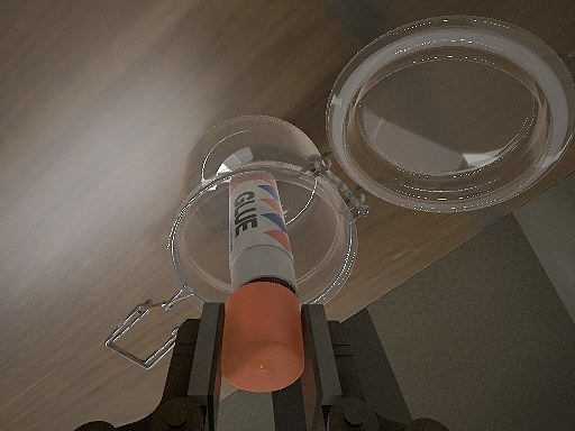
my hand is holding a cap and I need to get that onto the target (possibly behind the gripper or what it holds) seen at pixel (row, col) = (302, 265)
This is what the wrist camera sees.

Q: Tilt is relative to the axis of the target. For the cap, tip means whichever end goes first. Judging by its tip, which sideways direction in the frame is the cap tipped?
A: Right
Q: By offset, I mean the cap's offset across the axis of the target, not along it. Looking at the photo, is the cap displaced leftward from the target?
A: Yes
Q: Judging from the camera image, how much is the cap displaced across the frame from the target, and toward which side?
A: 1.6 mm toward the left
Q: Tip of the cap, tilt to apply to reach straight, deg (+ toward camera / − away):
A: -4°
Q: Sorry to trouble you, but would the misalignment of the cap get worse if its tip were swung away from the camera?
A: No
